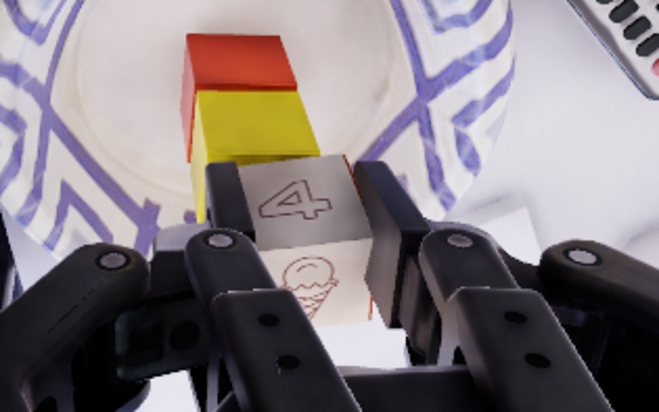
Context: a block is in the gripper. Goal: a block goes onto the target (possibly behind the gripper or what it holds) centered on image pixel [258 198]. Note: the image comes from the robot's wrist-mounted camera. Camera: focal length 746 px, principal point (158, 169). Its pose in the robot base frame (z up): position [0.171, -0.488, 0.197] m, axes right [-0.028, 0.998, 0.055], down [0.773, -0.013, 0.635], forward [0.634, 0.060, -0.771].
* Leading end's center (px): (284, 203)
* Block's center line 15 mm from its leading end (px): (295, 245)
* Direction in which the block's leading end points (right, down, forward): [-0.04, -0.63, 0.78]
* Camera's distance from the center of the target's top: 19.7 cm
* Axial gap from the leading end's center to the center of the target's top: 7.6 mm
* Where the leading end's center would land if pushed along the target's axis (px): (278, 183)
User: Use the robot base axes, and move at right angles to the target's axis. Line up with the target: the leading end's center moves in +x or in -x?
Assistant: +x
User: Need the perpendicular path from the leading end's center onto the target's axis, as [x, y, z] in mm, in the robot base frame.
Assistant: [5.0, -4.6, 0.0]
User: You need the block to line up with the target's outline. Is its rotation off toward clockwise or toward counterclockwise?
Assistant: It's off toward counterclockwise.
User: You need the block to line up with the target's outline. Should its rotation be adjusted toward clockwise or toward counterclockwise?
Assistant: It should be adjusted toward clockwise.
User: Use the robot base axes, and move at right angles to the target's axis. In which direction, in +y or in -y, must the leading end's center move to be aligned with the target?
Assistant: -y
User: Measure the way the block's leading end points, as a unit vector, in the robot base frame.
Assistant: [0.01, 0.01, -1.00]
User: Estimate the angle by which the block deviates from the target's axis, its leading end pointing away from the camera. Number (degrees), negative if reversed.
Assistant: 1
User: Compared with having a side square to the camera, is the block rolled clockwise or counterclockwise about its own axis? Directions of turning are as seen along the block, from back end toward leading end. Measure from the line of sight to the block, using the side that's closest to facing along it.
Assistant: Clockwise
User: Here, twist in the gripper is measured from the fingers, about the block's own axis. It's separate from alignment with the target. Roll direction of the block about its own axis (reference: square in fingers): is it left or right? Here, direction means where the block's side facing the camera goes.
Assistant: Left
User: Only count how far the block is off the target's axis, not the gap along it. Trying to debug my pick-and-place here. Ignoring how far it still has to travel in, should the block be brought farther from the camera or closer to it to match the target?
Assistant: Farther
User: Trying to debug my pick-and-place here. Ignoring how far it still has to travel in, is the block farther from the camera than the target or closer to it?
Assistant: Closer
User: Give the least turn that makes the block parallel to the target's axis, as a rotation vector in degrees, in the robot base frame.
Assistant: [-1, 1, 0]
